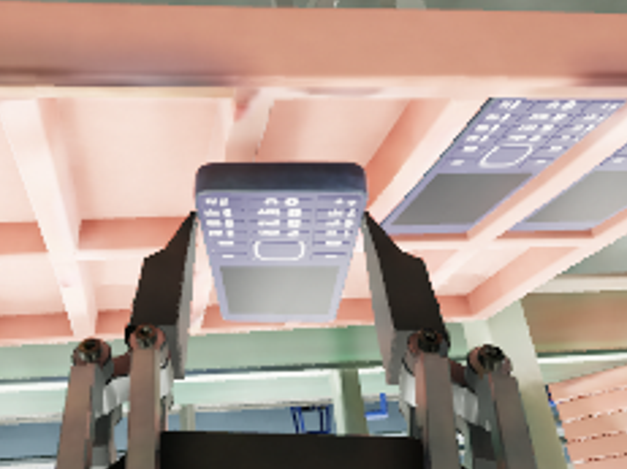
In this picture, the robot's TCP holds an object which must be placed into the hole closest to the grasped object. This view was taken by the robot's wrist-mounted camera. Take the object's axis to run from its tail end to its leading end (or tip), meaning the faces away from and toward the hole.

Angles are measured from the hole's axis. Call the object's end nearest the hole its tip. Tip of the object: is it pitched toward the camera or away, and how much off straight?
Away, 4.3°

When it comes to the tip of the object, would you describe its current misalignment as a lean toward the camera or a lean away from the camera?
Away

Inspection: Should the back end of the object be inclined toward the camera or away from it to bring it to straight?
The back end should be inclined 4.3° away from the camera.

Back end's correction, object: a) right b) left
a

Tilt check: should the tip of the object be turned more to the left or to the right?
left

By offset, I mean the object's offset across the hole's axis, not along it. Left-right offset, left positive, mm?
17.7 mm

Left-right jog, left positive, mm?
-17.7 mm

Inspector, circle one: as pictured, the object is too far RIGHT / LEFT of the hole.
Left

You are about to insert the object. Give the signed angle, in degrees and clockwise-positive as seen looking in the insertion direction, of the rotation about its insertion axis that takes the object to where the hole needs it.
+11.1°
